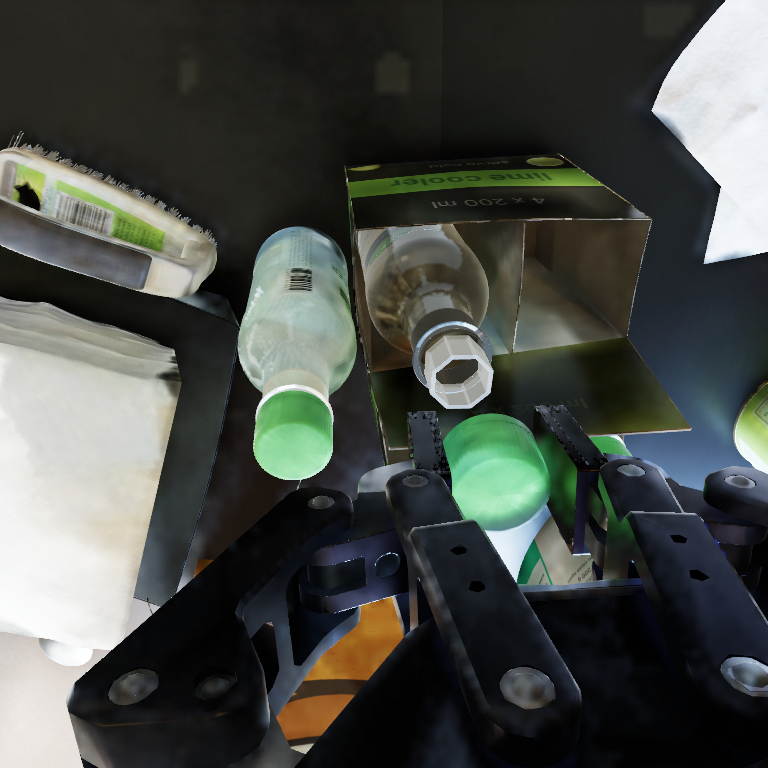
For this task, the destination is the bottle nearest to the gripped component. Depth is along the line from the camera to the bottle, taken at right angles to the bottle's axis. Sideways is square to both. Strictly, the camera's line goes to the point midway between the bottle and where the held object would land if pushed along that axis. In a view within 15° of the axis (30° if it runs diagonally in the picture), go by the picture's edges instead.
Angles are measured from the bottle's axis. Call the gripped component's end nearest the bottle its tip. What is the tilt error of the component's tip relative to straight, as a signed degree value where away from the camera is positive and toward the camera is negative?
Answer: +4°
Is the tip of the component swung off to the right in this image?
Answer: Yes.
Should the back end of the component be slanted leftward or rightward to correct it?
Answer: It should be slanted rightward.
